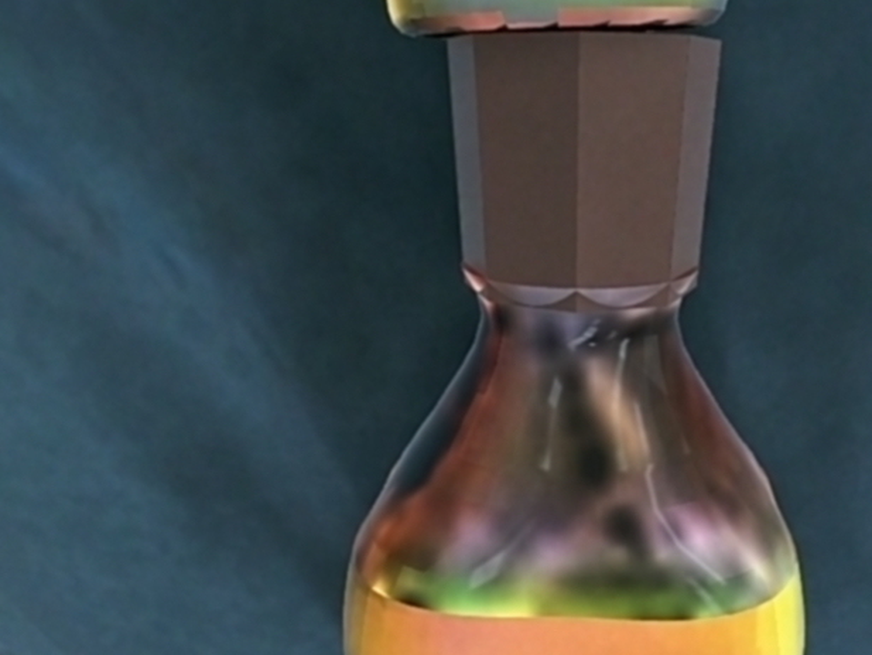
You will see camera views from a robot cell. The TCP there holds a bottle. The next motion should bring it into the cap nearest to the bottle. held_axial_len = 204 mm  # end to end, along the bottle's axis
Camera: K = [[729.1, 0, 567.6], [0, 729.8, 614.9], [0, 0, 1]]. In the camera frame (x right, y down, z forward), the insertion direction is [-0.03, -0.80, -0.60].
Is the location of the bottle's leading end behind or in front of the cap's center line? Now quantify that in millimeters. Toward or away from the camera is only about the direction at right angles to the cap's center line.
Hard to tell from this view: probably between 9.0 mm in front and 7.0 mm behind. I'd look again from closer, or from another side.

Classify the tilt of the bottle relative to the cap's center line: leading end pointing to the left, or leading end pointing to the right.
right

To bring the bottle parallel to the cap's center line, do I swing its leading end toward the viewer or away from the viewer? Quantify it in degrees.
1° toward

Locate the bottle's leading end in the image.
[583, 39]

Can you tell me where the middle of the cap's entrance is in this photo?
[558, 31]

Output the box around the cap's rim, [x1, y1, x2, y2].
[414, 23, 704, 37]

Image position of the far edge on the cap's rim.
[560, 35]

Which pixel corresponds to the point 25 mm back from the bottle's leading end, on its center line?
[579, 301]

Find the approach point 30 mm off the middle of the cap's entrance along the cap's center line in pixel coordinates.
[567, 337]

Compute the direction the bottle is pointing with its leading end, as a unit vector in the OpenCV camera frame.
[0.01, -0.81, -0.59]

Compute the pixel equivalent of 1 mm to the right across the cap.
9.9

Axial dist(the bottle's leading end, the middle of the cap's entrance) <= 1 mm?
yes

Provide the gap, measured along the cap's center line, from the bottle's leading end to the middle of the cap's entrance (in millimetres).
0.7

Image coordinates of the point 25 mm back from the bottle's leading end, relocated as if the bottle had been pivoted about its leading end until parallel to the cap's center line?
[586, 300]
